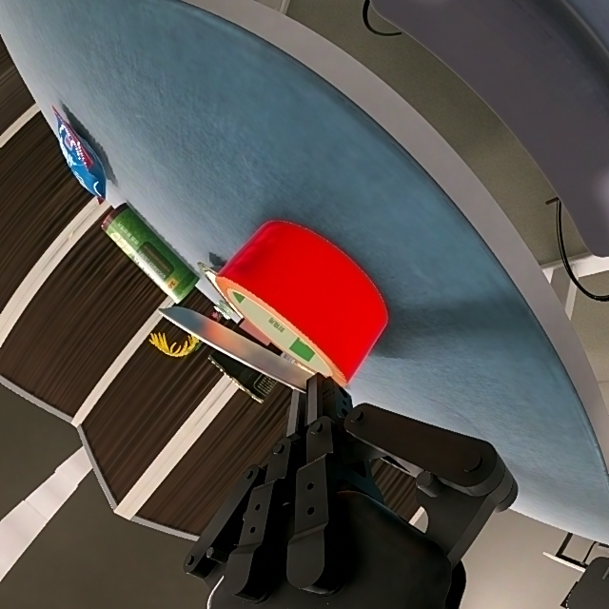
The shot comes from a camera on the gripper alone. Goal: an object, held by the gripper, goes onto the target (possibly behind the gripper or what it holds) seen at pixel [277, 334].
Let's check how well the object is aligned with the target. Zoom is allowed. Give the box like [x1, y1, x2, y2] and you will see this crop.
[120, 220, 370, 470]
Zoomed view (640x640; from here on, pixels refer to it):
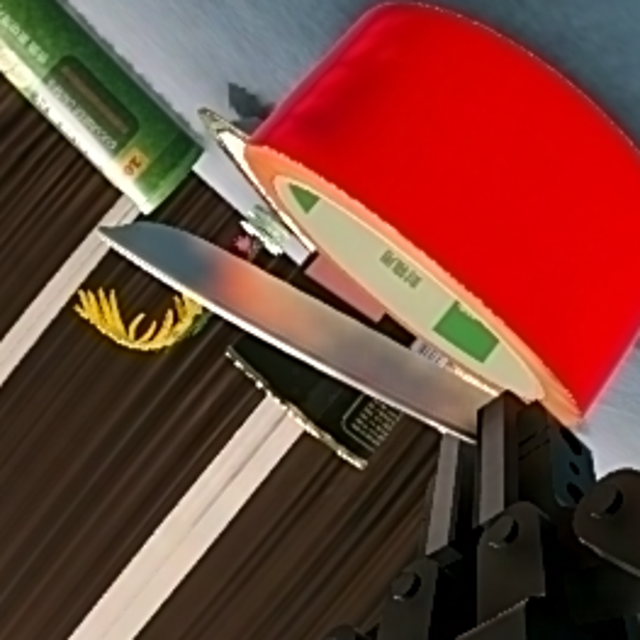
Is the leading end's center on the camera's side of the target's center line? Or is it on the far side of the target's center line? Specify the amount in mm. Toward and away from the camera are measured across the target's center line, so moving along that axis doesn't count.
Unclear from this view: somewhere between 15 mm to the far side and 31 mm to the far side. I'd look again from closer, or from another side.
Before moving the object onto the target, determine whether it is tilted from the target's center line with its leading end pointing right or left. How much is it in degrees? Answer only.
12° left
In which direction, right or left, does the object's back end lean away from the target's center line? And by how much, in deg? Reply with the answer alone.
12° right
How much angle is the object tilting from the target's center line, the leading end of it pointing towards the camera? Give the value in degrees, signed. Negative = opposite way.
3
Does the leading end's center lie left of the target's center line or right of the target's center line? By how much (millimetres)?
4 mm left
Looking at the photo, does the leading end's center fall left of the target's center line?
yes
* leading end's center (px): (353, 325)
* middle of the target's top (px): (402, 293)
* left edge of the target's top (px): (240, 155)
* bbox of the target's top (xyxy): [241, 144, 580, 425]
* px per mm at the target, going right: 4.3
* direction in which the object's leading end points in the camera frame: [0.45, -0.86, 0.22]
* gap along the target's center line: 11 mm
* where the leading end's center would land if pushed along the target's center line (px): (379, 294)
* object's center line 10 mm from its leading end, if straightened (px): (330, 353)
